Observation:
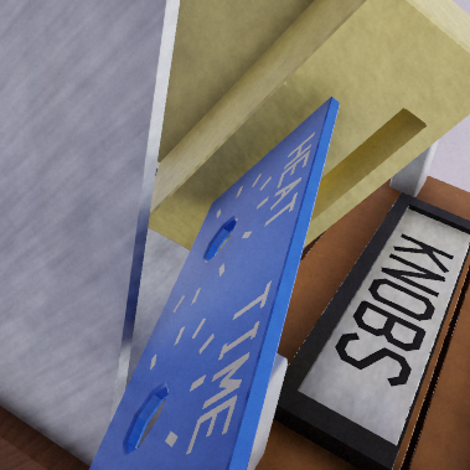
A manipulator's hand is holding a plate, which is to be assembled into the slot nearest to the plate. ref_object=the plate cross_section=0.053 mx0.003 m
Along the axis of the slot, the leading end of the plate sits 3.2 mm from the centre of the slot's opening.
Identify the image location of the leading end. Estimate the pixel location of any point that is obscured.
[271, 156]

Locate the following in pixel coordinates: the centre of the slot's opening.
[341, 179]

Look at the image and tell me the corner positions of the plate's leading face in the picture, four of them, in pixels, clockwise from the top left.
[212, 202], [331, 95], [340, 102], [220, 208]

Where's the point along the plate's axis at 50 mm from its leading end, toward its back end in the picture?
[213, 309]

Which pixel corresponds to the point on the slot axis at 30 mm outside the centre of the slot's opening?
[344, 264]

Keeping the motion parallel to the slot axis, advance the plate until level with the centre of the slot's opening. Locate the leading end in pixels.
[272, 148]

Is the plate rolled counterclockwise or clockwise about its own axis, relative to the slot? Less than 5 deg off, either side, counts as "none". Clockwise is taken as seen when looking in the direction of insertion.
none

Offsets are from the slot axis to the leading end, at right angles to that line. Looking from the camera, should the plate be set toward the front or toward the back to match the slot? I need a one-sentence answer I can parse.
It should be set toward the back.

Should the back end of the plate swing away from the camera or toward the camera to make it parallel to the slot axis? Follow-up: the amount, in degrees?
away, 2 deg

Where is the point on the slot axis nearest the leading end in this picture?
[341, 187]
